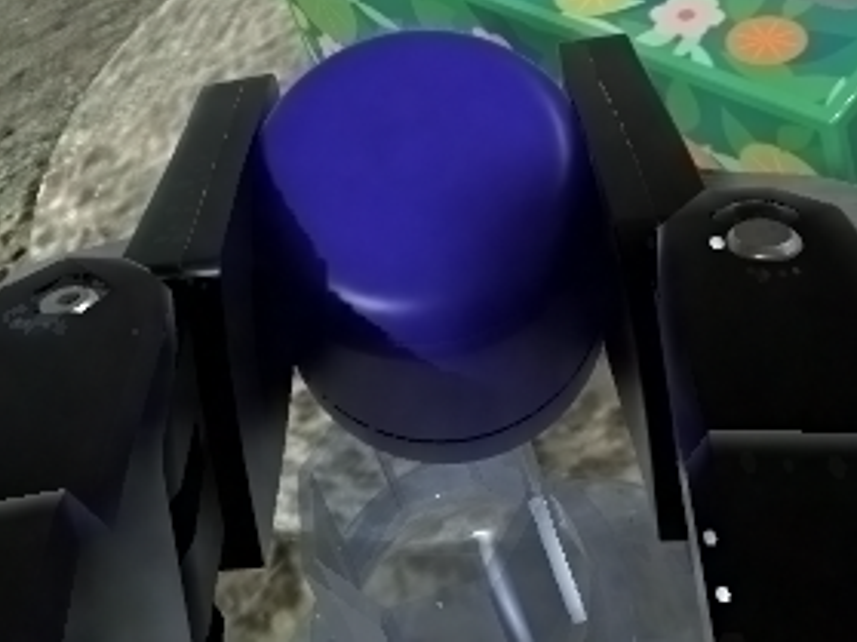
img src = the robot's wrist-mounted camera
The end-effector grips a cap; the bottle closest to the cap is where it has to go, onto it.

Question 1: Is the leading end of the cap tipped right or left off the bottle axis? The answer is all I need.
left

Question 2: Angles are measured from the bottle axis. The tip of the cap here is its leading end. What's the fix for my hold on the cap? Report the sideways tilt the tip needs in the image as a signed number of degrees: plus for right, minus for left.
3.6°

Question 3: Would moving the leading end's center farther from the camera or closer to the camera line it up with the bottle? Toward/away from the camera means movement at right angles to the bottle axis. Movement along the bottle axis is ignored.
closer

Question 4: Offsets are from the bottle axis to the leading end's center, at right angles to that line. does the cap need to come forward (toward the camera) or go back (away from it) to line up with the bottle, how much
forward, 3.3 mm

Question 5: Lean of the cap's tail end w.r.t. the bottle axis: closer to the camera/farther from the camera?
closer

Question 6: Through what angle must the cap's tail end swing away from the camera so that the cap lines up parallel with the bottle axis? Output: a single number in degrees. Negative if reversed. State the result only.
16.1

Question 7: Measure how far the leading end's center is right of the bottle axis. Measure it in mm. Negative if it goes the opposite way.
9.0

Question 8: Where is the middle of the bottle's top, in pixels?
(413, 484)

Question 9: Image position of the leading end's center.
(442, 287)

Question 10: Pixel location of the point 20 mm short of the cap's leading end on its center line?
(413, 154)

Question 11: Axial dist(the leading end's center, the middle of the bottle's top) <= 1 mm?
no

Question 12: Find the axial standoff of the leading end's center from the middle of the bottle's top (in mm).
16.0 mm

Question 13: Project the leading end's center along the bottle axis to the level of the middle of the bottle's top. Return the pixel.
(488, 411)

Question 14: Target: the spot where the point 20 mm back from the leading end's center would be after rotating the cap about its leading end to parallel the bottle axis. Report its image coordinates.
(377, 114)
